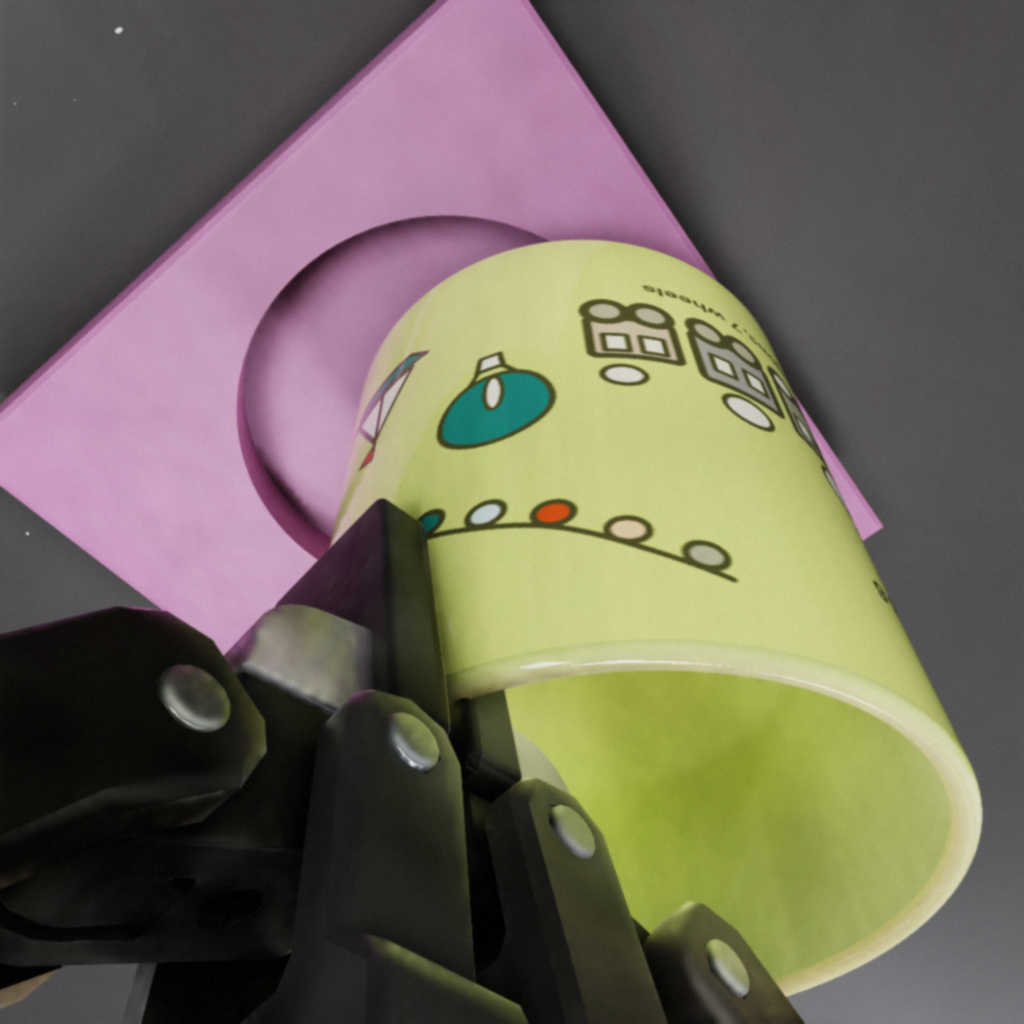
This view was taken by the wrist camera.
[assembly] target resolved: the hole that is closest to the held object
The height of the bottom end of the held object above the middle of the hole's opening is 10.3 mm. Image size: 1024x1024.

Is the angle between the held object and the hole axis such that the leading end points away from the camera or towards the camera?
Towards
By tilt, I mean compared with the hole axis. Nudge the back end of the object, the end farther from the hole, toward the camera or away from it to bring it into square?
Toward the camera
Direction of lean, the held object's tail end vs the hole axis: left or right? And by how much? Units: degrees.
Left, 9 degrees
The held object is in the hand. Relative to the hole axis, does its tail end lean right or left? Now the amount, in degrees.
Left, 9 degrees
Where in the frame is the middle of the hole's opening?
x=448, y=426
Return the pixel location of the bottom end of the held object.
x=569, y=434
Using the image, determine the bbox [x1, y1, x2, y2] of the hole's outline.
[236, 215, 646, 596]
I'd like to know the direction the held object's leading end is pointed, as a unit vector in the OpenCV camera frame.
[-0.02, -0.64, 0.77]
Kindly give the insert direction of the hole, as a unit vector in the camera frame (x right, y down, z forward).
[-0.13, -0.48, 0.87]
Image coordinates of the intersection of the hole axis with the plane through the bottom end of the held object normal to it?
x=452, y=446
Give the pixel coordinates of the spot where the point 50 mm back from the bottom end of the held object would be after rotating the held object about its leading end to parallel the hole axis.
x=630, y=566
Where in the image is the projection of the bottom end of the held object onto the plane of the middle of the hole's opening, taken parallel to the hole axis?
x=560, y=414
